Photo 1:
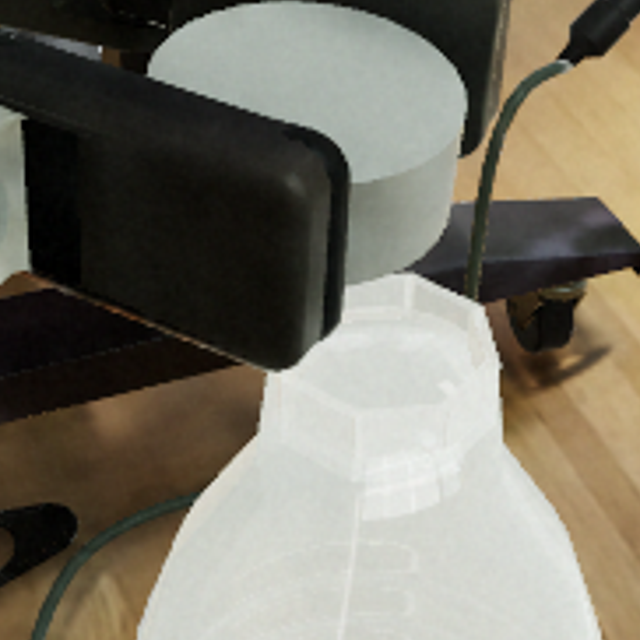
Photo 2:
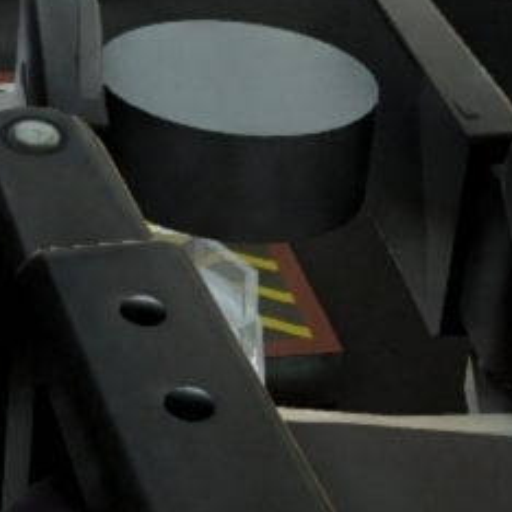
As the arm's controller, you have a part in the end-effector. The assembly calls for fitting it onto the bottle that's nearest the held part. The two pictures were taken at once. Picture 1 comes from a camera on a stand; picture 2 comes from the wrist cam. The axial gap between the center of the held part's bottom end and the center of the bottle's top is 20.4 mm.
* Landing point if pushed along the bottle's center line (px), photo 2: (211, 324)
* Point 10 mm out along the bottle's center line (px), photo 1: (388, 267)
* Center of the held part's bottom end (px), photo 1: (299, 187)
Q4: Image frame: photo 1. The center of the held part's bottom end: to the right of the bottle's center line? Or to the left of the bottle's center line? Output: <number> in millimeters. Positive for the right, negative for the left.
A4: -9.0
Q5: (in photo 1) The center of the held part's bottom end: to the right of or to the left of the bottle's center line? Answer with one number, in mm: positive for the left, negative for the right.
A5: 9.0
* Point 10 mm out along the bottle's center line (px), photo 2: (165, 212)
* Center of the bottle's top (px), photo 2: (159, 282)
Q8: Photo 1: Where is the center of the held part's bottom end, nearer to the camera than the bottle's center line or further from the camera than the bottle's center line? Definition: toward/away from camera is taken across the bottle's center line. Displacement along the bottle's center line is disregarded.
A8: Nearer
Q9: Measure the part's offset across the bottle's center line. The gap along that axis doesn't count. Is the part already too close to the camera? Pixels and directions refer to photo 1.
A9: Yes
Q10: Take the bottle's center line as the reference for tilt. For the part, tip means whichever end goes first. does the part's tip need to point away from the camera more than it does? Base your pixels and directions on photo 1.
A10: no
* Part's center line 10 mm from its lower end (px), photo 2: (233, 89)
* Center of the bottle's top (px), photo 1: (385, 342)
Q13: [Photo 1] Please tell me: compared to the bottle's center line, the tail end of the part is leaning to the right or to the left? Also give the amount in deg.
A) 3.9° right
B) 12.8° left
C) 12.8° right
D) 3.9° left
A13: A
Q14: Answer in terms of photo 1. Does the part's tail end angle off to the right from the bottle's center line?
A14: Yes
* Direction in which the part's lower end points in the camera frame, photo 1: [-0.13, 0.78, 0.61]
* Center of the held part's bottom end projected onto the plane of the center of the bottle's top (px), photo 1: (299, 347)
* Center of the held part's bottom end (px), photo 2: (225, 173)
